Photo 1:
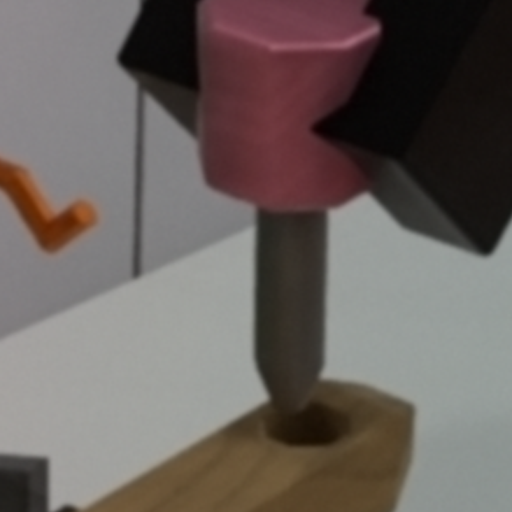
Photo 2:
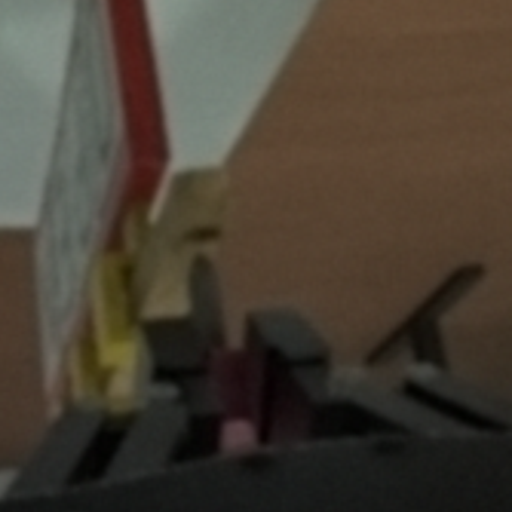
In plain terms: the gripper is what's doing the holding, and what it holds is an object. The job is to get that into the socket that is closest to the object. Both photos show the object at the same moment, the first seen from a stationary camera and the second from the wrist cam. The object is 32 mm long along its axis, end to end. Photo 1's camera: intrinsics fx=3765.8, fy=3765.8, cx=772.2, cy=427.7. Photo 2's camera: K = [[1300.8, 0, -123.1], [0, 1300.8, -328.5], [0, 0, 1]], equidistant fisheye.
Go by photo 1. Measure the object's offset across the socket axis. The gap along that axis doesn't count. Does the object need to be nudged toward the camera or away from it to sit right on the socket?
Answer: Away from it

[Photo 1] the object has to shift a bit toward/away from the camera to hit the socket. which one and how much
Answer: away, 2.0 mm

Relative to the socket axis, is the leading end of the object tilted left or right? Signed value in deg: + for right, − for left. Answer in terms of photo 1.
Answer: +1

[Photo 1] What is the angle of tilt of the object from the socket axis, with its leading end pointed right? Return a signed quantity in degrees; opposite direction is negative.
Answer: +1

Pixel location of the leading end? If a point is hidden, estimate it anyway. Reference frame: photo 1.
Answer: (287, 408)

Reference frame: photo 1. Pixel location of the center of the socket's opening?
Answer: (304, 425)

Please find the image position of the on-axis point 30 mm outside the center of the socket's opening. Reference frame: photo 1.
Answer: (320, 59)

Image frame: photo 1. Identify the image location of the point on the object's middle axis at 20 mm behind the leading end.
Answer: (292, 162)

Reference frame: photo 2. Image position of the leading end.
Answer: (199, 254)

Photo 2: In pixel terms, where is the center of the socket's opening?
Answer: (199, 234)

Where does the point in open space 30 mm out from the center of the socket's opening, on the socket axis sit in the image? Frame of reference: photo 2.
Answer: (225, 407)

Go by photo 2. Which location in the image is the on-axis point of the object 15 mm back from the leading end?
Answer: (210, 338)

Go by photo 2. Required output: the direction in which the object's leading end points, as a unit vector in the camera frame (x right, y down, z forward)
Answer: [0.02, -0.65, 0.76]

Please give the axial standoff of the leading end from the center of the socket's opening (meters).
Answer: 0.0025

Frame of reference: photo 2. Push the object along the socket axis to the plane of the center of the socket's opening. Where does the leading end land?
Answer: (197, 240)

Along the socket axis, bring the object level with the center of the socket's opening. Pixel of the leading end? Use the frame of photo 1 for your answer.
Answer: (286, 438)
